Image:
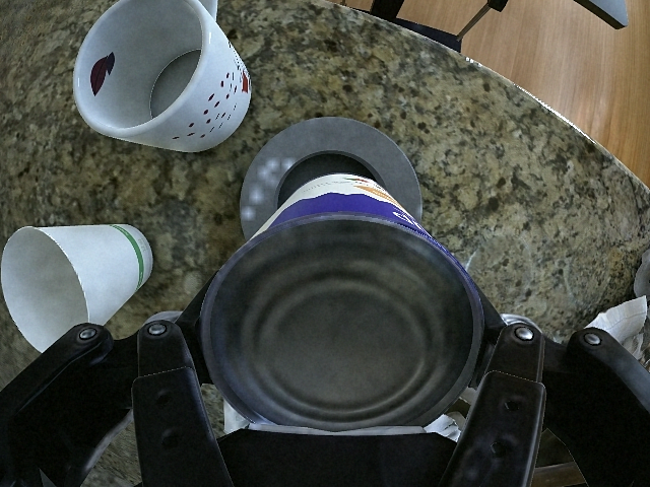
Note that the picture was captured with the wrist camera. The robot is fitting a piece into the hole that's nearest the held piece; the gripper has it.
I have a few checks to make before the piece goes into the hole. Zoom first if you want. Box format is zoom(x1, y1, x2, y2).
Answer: zoom(220, 80, 520, 380)
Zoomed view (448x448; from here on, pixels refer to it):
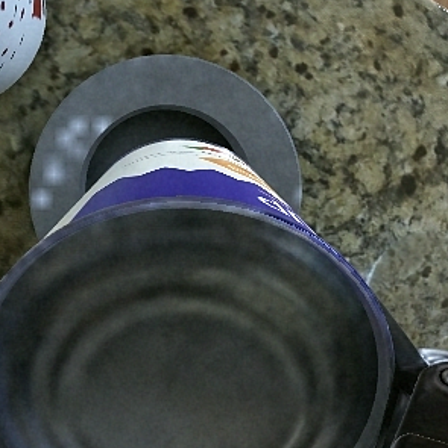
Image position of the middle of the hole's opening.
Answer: (166, 193)
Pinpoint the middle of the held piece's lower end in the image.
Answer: (180, 236)
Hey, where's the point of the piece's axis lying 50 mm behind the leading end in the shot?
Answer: (180, 285)
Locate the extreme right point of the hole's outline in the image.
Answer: (254, 193)
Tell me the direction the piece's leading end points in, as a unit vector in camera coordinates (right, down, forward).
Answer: [0.04, -0.29, 0.96]
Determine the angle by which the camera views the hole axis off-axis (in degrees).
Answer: 5.5°
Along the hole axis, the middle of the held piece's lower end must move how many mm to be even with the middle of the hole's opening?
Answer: Unclear when looking along the axis: probably 17 to 40 mm. A look from the side would settle it.
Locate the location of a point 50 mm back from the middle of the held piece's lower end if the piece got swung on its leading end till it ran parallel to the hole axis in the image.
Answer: (192, 267)
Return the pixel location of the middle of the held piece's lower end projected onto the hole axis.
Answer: (171, 201)
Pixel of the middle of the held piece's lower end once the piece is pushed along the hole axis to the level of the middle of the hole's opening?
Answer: (174, 222)
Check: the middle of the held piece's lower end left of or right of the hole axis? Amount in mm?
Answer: right, 3.5 mm
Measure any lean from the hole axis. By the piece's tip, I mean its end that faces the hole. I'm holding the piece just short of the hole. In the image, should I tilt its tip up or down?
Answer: Down
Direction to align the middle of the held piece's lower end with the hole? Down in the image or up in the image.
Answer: up
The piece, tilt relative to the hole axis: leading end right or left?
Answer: right
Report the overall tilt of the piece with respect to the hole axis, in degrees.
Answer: 7.0°
